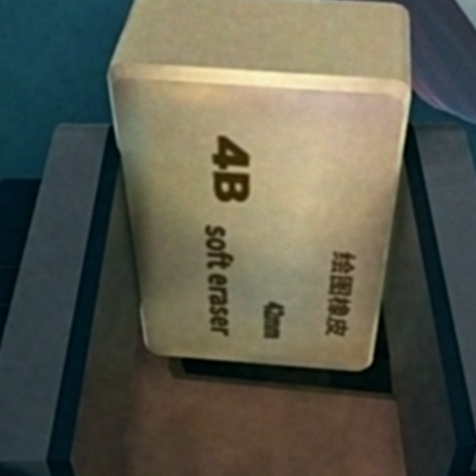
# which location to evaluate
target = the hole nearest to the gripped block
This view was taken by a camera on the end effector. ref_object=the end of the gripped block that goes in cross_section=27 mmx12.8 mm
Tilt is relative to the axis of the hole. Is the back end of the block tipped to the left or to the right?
left
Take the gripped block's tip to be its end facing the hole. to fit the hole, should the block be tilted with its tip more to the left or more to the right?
left
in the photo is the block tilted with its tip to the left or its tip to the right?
right
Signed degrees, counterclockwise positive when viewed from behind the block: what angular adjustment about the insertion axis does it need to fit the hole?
+4.7
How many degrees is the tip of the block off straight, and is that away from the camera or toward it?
3.6°, away from the camera
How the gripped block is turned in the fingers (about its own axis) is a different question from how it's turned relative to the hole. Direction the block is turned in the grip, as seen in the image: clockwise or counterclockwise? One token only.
clockwise
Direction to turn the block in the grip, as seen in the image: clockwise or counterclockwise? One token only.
counterclockwise
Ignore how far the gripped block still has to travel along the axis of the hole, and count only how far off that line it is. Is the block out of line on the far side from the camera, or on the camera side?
On the camera side, 5.7 mm.
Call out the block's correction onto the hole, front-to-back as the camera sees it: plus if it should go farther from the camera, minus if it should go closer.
+5.7 mm
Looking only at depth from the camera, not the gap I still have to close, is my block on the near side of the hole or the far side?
It's on the near side.
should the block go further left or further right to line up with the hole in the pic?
further right
